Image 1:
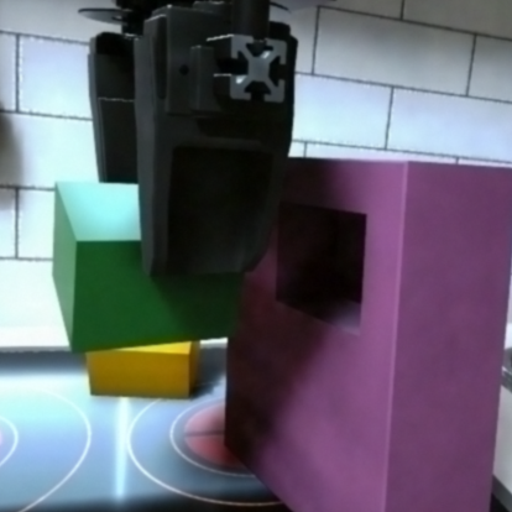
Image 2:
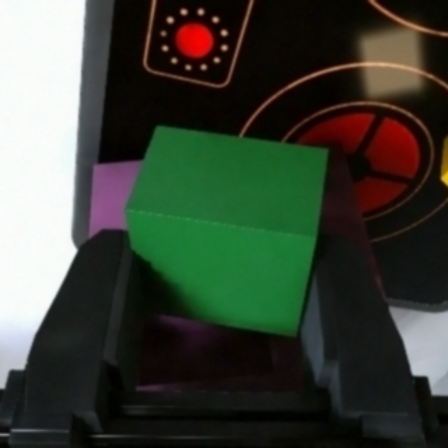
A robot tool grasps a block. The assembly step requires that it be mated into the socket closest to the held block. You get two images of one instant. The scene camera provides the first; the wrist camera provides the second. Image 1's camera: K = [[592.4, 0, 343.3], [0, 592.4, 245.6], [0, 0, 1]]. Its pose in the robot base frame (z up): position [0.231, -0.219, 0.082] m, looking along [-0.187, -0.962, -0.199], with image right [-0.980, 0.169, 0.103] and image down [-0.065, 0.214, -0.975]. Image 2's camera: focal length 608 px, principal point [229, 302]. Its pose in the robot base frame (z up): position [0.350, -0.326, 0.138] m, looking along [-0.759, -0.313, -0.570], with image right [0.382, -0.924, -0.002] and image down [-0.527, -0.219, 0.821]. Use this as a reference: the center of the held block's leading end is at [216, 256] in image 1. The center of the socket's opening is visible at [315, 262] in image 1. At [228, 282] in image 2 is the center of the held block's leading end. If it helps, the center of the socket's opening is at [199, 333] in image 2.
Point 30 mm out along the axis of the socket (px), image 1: [212, 268]
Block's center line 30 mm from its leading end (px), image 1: [93, 259]
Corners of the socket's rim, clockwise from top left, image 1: [279, 200], [366, 214], [359, 336], [275, 300]
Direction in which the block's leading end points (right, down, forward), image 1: [0.85, -0.01, 0.53]
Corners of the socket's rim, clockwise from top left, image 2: [126, 298], [266, 284], [279, 372], [125, 387]
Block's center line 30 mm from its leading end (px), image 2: [230, 200]
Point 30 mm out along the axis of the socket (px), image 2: [188, 270]
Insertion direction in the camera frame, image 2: [0.05, 0.57, 0.82]
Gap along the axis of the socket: 25 mm
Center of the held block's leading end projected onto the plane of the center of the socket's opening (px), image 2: [232, 333]
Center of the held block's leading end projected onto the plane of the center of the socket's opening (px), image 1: [297, 253]

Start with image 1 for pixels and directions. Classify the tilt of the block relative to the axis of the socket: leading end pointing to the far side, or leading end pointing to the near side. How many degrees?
Near side, 4°

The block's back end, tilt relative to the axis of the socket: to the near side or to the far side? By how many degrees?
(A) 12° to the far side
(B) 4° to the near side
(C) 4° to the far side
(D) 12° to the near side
C

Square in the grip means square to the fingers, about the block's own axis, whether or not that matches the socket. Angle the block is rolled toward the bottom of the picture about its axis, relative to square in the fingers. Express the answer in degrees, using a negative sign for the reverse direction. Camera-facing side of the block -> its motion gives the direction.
10

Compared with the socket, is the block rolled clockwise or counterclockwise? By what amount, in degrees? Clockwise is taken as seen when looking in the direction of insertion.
Clockwise, 15°

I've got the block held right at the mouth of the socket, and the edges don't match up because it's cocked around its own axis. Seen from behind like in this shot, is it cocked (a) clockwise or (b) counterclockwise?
a

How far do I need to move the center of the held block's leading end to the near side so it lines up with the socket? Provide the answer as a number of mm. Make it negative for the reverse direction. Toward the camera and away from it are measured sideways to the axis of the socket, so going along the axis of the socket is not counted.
9

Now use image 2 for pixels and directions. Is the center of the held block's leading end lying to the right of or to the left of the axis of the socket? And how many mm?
Right, 10 mm
